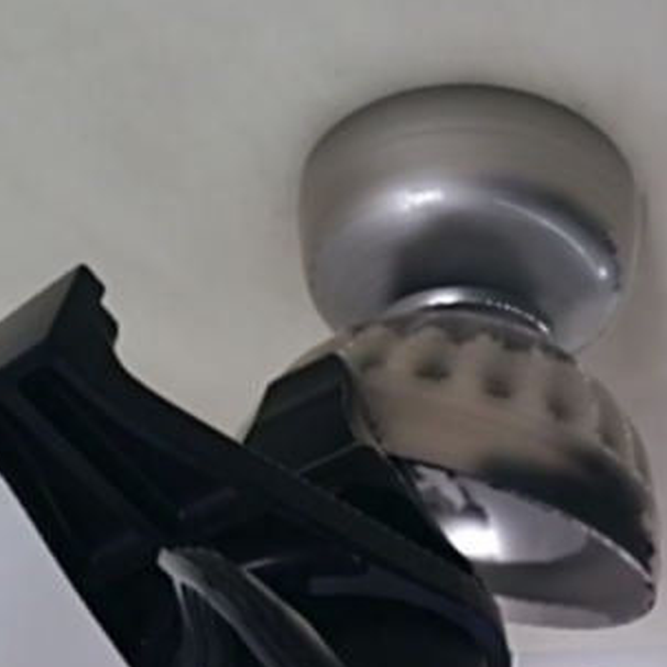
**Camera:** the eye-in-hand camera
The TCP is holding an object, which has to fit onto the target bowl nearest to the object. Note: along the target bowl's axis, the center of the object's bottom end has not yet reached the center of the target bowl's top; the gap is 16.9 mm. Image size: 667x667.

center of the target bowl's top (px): (465, 352)
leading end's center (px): (487, 369)
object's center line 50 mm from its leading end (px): (446, 505)
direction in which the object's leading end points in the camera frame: [0.35, -0.87, 0.36]
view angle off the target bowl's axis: 59.3°
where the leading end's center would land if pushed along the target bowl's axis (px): (487, 327)
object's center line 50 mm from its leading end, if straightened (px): (483, 511)
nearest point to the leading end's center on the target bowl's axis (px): (464, 393)
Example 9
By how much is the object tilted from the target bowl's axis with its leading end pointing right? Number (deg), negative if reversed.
13.3
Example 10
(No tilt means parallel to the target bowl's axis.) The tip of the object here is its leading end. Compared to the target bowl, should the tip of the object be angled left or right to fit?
Left.
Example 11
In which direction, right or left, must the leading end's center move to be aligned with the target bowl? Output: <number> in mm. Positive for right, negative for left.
-7.7
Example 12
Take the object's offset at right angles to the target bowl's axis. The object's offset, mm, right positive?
7.7 mm
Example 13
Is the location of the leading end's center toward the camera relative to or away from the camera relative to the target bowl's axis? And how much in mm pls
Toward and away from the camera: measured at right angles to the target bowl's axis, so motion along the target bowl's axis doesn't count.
toward, 17.3 mm
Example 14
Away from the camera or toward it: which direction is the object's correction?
Away from the camera.
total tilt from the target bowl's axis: 13.4°
